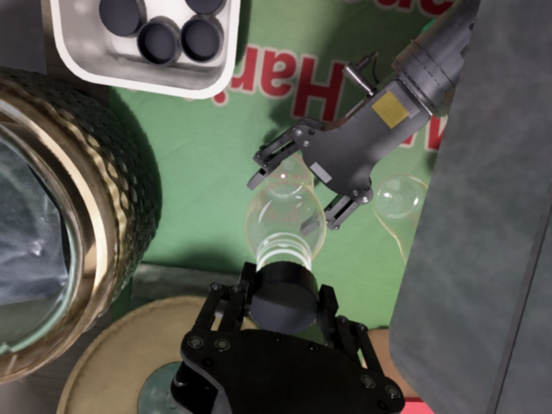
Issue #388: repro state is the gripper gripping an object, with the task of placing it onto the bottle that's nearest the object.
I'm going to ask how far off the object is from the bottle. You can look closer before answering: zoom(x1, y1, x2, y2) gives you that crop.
zoom(220, 220, 350, 350)
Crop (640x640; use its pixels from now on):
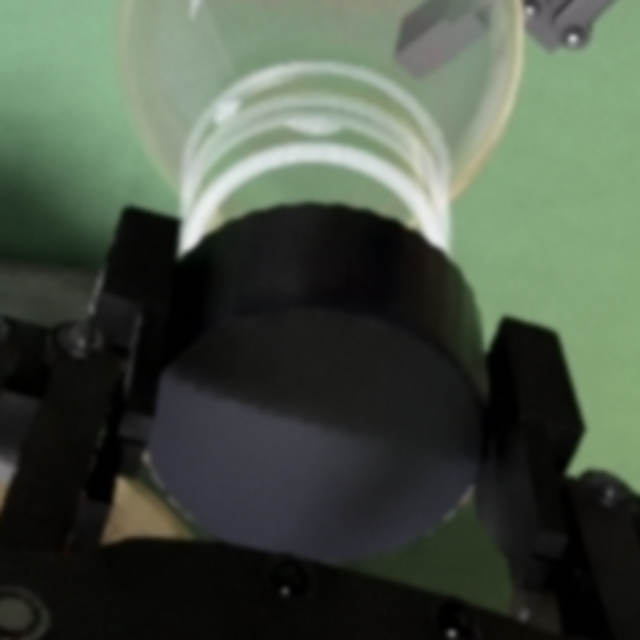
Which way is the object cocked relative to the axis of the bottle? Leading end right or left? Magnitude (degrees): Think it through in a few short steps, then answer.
Leading end at (317, 335)
10 mm back along its center line: (315, 392)
If it were straight, that would be at (317, 386)
The difference has a component of 2.2 px left
At about 8.57 px/mm, that's 2.2 / 8.57 = 0.3 mm
Its rear end leans asin(0.3 / 10) = 2° that way, so its leading end points right
=> Right, 2 degrees
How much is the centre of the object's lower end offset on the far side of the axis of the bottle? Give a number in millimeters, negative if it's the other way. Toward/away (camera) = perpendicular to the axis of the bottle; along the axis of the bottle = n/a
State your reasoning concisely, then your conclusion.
Leading end at (317, 335), bottle at (314, 266)
Gap along the axis ≈ 5.9 mm
Pushed straight on, it lands at (318, 307)
Its miss has a component of 41.2 px away from the camera
Scale that way ≈ 6.8 px/mm
Offset = 41.2 / 6.8 = 6.1 mm
=> +6.1
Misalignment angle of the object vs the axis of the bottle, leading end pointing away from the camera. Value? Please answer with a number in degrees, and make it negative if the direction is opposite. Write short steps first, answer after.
Leading end at (317, 335)
10 mm back along its center line: (315, 392)
If it were straight, that would be at (317, 386)
The difference has a component of 6.5 px away from the camera
At about 7.08 px/mm, that's 6.5 / 7.08 = 0.9 mm
Its rear end leans asin(0.9 / 10) = 5° that way, so its leading end points towards the camera
=> -5
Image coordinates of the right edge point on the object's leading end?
(483, 341)
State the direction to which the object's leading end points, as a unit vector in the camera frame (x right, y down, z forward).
[0.06, -0.45, 0.89]
